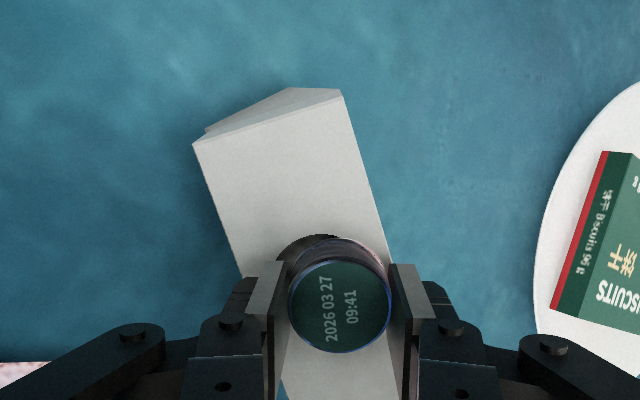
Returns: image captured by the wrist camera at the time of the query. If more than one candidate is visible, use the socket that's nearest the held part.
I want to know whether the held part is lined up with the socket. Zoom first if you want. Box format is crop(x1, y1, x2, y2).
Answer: crop(230, 130, 480, 380)
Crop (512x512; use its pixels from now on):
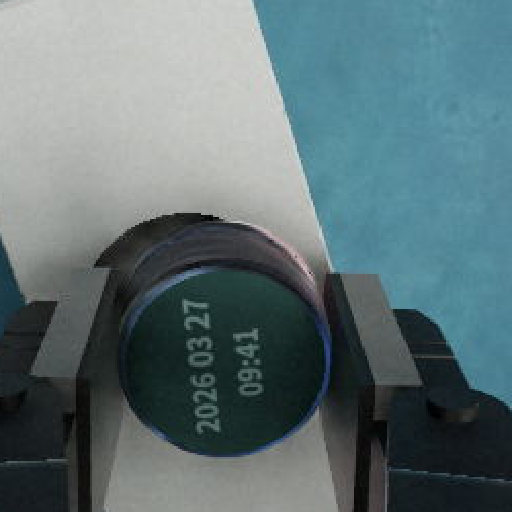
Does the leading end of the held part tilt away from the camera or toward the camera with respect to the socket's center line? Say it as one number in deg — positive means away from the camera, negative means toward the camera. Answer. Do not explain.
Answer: 0
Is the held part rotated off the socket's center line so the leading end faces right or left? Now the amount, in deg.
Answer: 0 degrees
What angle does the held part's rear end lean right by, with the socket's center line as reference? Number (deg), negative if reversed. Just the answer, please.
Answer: 0
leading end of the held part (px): (221,314)
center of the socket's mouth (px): (187,312)
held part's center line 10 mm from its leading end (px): (223,345)
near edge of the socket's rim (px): (182,213)
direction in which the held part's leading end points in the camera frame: [0.00, -0.27, 0.96]
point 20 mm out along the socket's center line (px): (187,376)
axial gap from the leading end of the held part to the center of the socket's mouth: 1 mm
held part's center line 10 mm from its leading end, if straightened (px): (223,345)
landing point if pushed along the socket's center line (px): (221,311)
